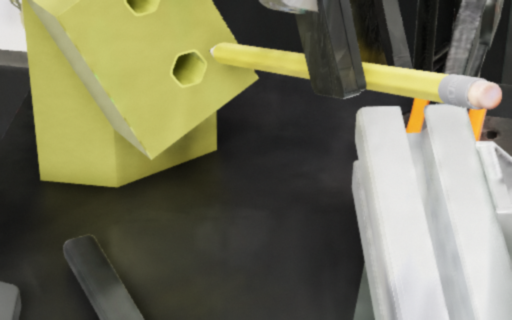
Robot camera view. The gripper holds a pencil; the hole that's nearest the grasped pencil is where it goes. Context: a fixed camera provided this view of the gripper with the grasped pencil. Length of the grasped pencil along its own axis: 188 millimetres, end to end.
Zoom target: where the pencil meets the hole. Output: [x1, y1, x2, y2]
[140, 0, 270, 130]
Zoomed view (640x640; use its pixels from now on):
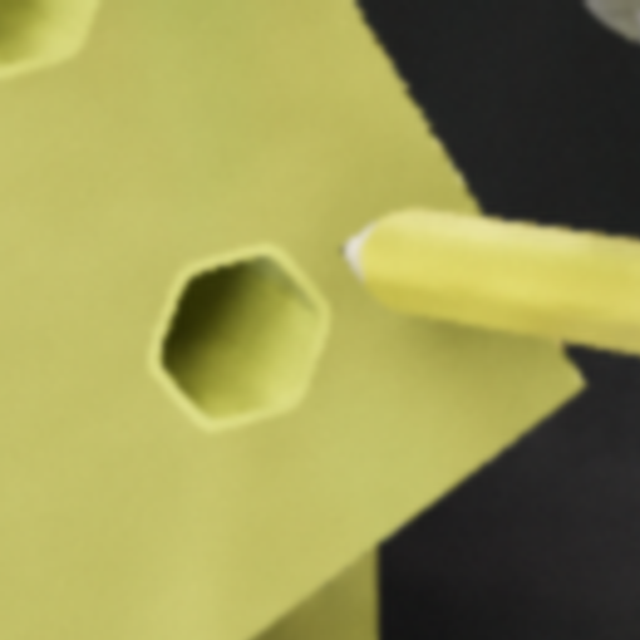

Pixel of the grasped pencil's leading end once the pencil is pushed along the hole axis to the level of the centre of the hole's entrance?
(341, 249)

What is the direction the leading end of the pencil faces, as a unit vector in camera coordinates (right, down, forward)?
[-0.38, -0.12, 0.92]

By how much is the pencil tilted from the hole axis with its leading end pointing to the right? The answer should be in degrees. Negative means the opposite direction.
2

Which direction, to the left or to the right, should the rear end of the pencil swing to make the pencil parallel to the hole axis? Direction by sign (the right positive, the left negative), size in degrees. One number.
2

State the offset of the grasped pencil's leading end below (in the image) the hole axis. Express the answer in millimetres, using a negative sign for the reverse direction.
-5.6

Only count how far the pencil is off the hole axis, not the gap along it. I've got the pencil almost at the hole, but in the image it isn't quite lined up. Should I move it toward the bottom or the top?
bottom

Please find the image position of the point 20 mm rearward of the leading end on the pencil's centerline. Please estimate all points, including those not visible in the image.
(447, 266)

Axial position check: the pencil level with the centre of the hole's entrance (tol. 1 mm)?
Yes

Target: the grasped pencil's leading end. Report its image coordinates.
(343, 249)

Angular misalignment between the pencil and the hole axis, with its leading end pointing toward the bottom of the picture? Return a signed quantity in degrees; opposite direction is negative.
11

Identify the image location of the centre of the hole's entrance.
(240, 337)
